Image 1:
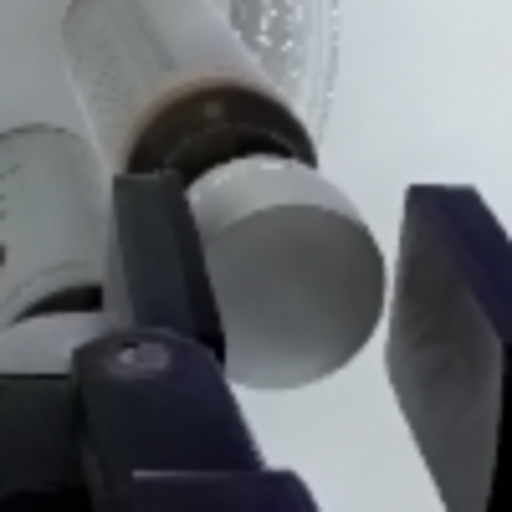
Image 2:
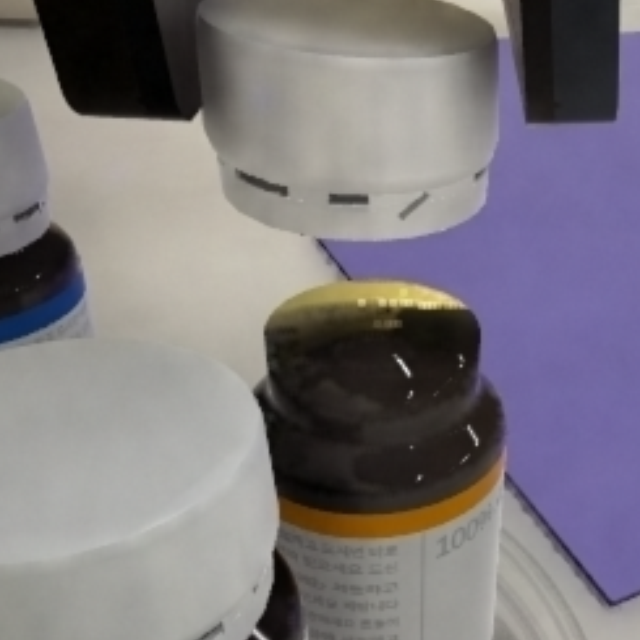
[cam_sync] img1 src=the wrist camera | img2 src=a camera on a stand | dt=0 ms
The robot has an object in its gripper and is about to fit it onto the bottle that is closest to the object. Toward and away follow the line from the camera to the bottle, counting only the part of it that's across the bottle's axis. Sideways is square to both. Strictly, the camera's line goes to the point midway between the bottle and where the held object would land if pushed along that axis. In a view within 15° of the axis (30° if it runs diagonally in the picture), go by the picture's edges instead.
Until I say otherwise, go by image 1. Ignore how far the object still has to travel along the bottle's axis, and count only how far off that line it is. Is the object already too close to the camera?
Yes
